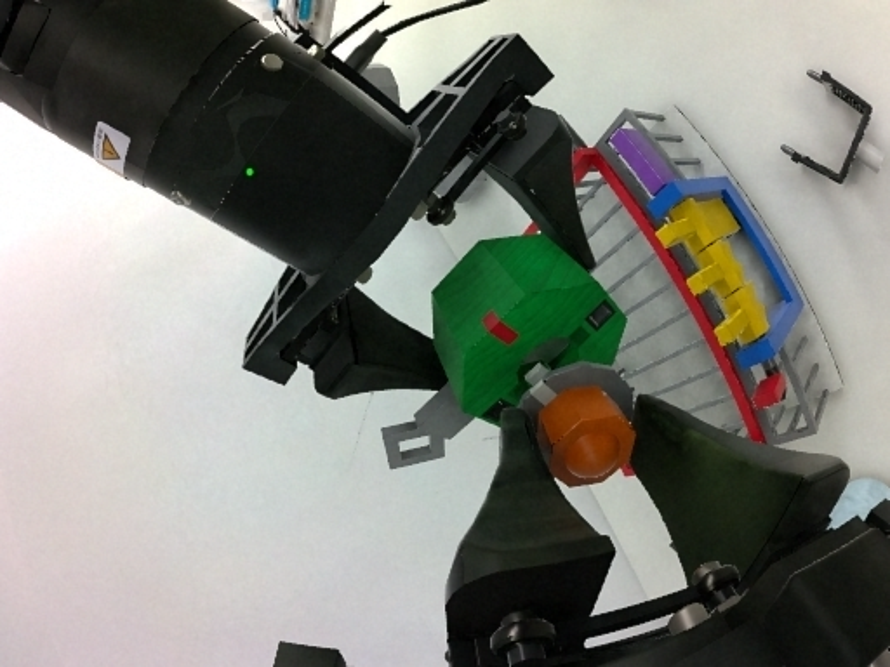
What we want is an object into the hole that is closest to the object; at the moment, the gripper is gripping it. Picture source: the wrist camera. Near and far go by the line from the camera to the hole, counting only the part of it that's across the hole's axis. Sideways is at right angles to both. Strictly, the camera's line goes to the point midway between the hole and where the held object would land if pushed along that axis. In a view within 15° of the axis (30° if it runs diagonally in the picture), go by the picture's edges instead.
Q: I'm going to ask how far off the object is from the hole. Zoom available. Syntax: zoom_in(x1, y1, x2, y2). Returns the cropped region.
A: zoom_in(430, 260, 710, 540)
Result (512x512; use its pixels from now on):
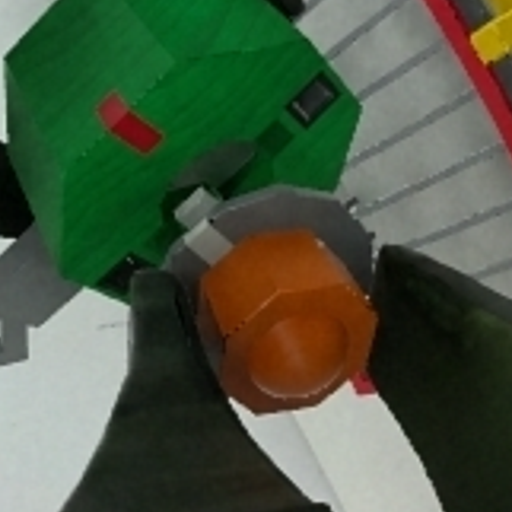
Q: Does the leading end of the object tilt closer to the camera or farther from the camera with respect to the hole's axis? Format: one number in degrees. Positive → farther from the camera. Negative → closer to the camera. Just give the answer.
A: +20
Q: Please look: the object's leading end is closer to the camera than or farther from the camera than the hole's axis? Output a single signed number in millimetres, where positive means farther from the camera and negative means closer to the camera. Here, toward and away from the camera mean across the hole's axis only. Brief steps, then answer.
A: Leading end at (244, 247), hole at (218, 191)
Gap along the axis ≈ 12.4 mm
Pushed straight in, it lands at (215, 205)
Its miss has a component of 9.8 px farther from the camera
Scale that way ≈ 2.98 px/mm
Offset = 9.8 / 2.98 = 3.3 mm
=> +3.3
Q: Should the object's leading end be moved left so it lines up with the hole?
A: No
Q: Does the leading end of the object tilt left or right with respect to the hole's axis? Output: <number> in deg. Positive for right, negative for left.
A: +4
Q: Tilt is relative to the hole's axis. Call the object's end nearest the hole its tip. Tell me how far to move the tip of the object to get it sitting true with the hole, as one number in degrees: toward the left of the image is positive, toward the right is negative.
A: 4°
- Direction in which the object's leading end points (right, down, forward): [-0.03, -0.40, 0.92]
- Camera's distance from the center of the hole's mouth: 14.6 cm
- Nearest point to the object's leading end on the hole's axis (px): (248, 233)
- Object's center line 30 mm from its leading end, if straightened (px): (326, 367)
